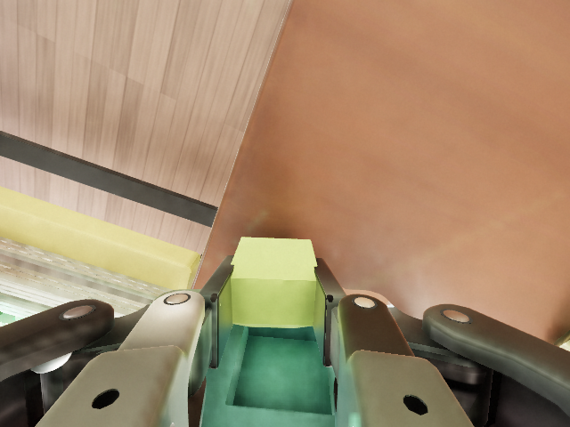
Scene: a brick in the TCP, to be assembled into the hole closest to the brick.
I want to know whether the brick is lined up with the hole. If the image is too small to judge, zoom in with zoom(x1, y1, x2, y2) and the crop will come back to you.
zoom(210, 197, 440, 427)
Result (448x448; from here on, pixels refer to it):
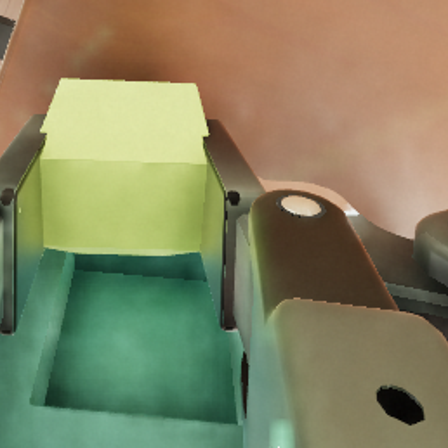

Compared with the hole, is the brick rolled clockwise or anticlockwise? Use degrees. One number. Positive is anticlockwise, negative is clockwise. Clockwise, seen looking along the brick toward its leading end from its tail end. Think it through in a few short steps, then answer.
Across its leading end, its midline runs from (60, 207) to (185, 211)
Matched to the hole, that would run from (61, 204) to (185, 213)
So it's rolled about 3° anticlockwise
Final answer: 3

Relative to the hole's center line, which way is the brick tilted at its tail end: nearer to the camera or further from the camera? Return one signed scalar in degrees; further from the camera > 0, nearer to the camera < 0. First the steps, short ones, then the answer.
If it were straight, the brick would be seen about 45° from end-on
It's seen about 50° from end-on
Its tail end leans 50 - 45 = 5° further from the camera, so its leading end points nearer to the camera
Final answer: 5

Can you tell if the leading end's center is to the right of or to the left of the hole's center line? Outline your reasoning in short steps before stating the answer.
Leading end at (123, 209), hole at (147, 307)
Gap along the axis ≈ 6.5 mm
Pushed straight in, it lands at (122, 230)
Its miss has a component of 29.7 px to the left
Scale that way ≈ 4.79 px/mm
Offset = 29.7 / 4.79 = 6.2 mm
Final answer: Left

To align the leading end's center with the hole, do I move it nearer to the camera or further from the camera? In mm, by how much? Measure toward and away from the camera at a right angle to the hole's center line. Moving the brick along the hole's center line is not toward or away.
Nearer, 17.8 mm

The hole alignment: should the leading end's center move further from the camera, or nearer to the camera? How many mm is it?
Nearer, 17.8 mm

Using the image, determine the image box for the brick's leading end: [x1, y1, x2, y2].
[48, 168, 192, 260]

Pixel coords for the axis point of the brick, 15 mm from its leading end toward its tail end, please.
(125, 151)

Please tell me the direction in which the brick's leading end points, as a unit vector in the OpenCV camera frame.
[-0.05, 0.94, 0.33]

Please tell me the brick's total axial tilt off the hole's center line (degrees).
5 degrees
